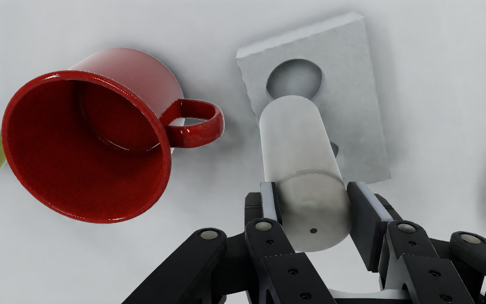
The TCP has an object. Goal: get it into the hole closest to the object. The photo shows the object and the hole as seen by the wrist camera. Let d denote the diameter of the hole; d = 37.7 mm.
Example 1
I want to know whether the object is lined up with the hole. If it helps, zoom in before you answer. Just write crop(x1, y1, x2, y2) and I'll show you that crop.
crop(170, 20, 440, 290)
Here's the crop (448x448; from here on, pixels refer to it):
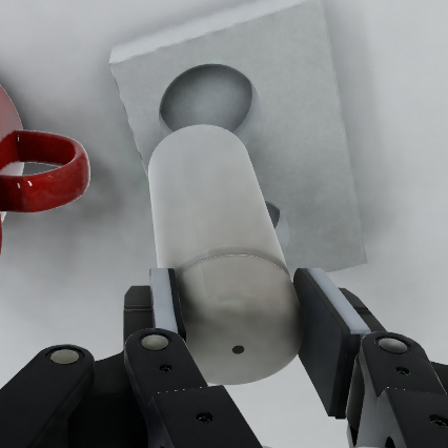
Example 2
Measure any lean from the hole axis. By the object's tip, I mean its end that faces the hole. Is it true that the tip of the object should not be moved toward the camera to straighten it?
Yes
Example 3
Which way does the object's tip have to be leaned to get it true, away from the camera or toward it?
Away
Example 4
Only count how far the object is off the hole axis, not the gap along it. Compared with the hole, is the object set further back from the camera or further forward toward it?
Further back
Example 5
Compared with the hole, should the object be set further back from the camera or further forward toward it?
Further forward
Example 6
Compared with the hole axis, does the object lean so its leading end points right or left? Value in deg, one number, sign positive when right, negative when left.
0
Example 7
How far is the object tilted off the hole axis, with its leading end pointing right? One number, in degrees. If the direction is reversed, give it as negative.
0
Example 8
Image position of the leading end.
(197,165)
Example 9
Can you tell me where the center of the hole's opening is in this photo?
(209,114)
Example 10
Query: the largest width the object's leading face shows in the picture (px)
99
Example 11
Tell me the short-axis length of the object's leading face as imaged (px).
80
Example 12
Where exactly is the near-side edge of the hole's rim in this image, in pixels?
(198,65)
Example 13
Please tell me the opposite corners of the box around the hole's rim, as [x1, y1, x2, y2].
[158, 63, 260, 160]
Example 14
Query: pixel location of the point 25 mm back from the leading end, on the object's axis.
(206,206)
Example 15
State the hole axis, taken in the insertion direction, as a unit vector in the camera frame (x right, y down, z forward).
[0.04, -0.47, 0.88]
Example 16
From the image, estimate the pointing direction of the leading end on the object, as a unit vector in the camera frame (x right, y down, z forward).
[-0.02, -0.62, 0.78]
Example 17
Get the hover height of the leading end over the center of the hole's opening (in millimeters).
11.5
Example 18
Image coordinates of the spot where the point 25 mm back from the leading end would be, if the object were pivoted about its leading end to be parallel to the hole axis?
(203,194)
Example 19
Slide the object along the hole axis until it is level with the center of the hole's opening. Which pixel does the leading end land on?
(195,153)
